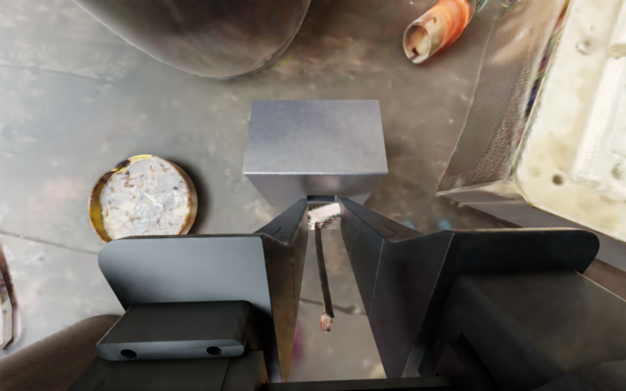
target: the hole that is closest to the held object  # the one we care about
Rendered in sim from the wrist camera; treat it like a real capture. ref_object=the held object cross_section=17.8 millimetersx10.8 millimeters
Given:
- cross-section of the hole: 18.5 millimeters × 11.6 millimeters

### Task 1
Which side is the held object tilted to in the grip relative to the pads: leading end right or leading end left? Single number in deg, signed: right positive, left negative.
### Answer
+3

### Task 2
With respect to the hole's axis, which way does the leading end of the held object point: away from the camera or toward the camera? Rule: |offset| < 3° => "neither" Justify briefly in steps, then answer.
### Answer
If it were straight, the held object would be seen about 75° from end-on
It's seen about 49° from end-on
Its tail end leans 75 - 49 = 26° toward the camera, so its leading end points away from the camera
Answer: away

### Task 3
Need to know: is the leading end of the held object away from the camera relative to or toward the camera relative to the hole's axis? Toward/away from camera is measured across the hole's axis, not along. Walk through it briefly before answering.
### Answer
Leading end at (323, 209), hole at (321, 198)
Gap along the axis ≈ 8.7 mm
Pushed straight in, it lands at (323, 195)
Its miss has a component of 3.4 px toward the camera
Scale that way ≈ 0.54 px/mm
Offset = 3.4 / 0.54 = 6.3 mm
Answer: toward

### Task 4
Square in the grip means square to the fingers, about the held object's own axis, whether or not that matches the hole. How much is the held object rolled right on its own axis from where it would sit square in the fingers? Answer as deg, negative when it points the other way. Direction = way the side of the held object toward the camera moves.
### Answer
-3

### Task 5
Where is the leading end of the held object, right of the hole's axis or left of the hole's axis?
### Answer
right
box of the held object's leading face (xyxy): [307, 202, 339, 215]
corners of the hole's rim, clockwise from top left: (305, 195), (337, 195), (335, 201), (306, 201)
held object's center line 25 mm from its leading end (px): (324, 248)
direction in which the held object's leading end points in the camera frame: [0.02, -0.70, 0.72]
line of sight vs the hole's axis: 72°
